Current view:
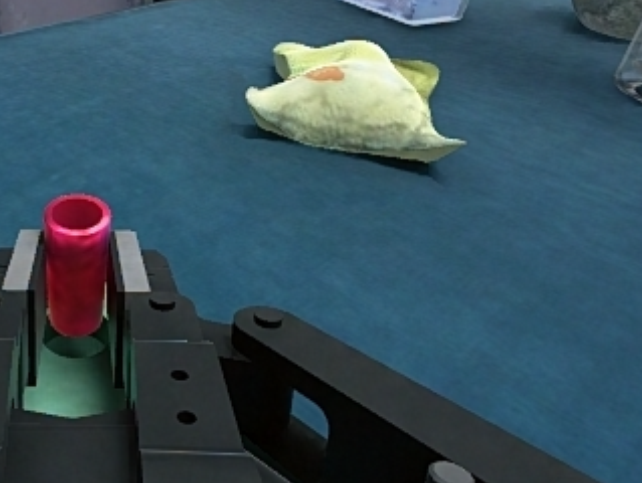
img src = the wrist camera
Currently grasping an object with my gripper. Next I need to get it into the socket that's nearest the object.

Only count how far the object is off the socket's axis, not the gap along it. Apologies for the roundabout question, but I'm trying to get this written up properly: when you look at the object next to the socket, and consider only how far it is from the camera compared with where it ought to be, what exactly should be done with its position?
Move it closer to the camera
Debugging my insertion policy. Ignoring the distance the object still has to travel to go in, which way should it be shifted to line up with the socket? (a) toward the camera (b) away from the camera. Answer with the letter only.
a
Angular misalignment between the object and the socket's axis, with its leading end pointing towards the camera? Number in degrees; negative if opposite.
-4
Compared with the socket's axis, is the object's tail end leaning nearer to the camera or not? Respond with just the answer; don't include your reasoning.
Yes
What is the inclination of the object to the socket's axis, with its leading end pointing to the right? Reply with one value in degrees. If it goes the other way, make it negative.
+1
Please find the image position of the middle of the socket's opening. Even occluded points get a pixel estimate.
(75, 330)
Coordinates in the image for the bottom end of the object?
(76, 317)
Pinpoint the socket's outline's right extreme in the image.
(111, 331)
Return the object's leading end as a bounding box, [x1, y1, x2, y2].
[49, 298, 103, 338]
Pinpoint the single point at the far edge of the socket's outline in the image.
(76, 305)
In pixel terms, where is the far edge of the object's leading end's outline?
(76, 298)
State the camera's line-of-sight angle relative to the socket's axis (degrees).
45
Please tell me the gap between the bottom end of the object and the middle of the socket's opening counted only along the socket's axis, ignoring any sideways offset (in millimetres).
2
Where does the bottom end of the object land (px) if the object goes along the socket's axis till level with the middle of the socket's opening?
(75, 323)
